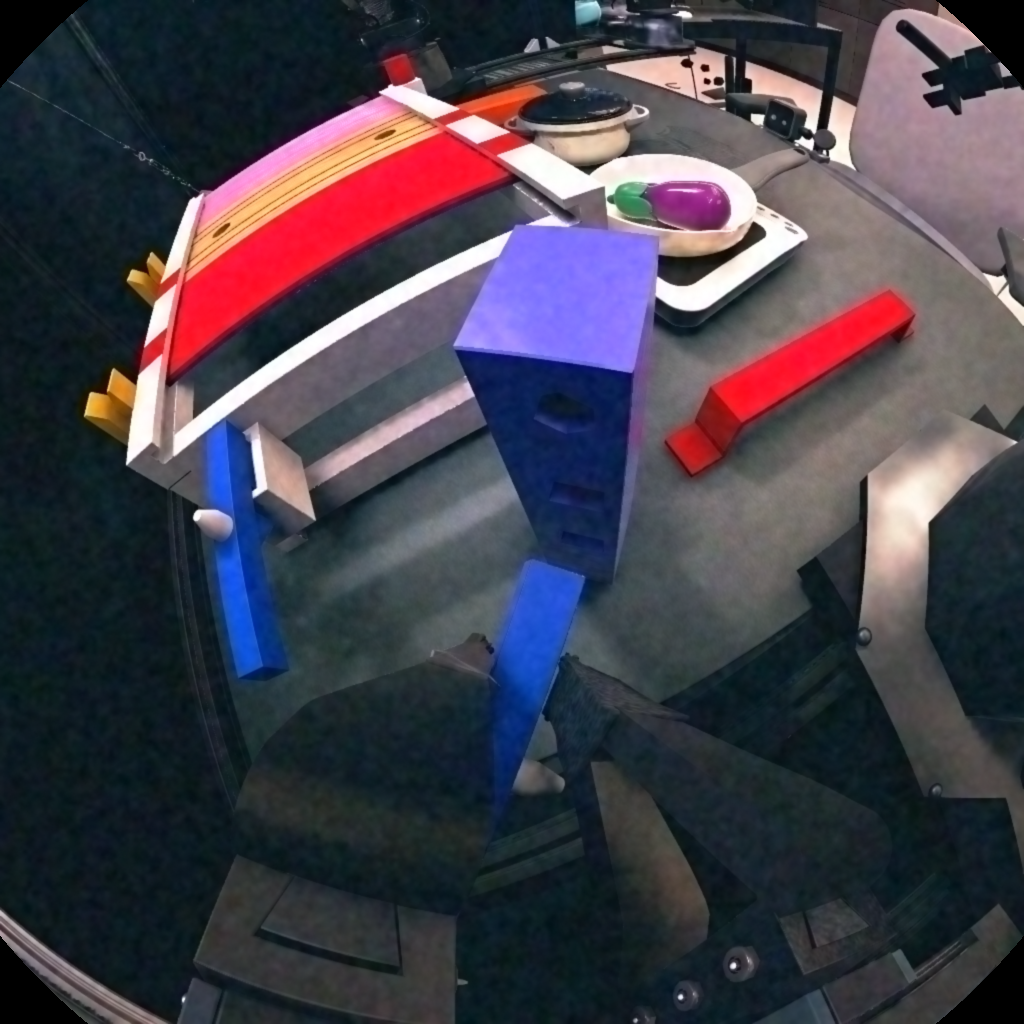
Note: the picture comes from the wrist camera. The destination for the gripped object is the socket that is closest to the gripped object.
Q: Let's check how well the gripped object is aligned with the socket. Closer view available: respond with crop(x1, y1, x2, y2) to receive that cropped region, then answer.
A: crop(310, 310, 790, 790)
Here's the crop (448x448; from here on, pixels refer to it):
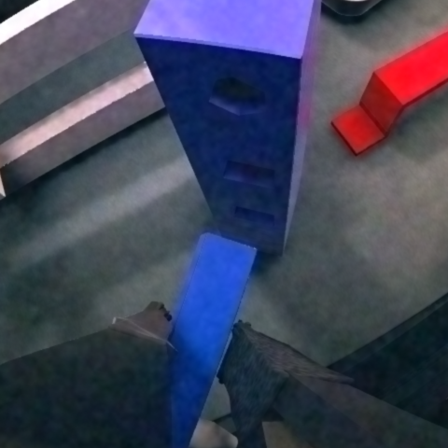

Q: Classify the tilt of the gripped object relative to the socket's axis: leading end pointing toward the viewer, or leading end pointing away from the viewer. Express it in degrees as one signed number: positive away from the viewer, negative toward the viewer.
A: -6.3

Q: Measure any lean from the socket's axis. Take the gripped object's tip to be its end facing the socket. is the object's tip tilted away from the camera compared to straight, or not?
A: no

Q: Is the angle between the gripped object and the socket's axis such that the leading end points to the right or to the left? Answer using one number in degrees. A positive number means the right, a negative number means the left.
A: 1.8

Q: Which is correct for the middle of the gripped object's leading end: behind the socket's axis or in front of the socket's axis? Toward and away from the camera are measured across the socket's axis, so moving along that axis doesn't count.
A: in front

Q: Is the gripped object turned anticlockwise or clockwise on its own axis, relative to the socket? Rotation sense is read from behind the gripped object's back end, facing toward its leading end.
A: clockwise

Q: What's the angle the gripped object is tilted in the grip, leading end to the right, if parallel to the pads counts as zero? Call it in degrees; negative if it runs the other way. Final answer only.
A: 2.6

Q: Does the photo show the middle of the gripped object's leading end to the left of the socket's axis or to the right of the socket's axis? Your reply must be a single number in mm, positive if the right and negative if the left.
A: 0.1
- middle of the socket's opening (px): (247,174)
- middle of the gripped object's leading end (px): (228,241)
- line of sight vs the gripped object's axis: 84.2°
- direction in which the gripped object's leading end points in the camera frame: [0.32, -0.93, 0.19]
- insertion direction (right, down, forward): [0.30, -0.91, 0.30]

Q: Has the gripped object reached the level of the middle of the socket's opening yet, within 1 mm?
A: no
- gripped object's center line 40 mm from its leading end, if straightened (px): (183,386)
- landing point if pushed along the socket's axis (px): (250,161)
